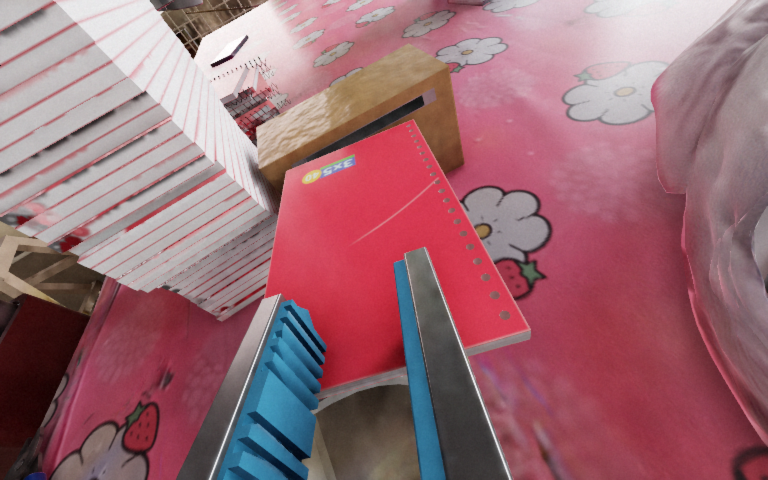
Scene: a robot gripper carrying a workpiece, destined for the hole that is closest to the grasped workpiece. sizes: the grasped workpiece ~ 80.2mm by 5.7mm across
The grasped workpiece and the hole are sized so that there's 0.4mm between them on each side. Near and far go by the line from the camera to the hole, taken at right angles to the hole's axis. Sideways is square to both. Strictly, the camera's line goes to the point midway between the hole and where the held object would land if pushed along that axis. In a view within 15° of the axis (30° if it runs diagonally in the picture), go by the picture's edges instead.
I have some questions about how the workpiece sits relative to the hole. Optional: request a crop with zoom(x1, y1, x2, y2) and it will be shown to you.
zoom(110, 0, 580, 470)
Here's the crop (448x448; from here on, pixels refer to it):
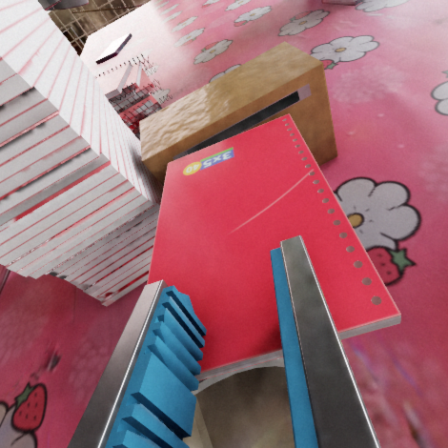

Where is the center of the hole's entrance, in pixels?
(242, 126)

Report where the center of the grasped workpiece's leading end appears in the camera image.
(228, 143)

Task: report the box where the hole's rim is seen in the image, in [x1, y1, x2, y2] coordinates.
[184, 90, 299, 159]

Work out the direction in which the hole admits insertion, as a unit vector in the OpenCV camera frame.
[-0.32, -0.67, 0.67]

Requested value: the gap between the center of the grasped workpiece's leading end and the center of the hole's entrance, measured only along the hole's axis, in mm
10.6

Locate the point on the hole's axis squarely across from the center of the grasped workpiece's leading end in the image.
(247, 133)

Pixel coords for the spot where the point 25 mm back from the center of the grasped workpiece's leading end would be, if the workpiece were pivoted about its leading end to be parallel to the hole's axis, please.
(239, 163)

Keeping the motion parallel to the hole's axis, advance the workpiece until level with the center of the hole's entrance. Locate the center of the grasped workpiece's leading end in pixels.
(224, 135)

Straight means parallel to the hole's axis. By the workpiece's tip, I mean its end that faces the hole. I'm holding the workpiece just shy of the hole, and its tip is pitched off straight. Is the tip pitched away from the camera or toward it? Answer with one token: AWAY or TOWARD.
AWAY

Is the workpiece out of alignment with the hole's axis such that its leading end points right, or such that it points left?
right

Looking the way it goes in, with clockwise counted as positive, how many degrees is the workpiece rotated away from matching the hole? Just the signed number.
+2

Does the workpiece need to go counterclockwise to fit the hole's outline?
Yes

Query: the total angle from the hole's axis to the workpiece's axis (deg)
10
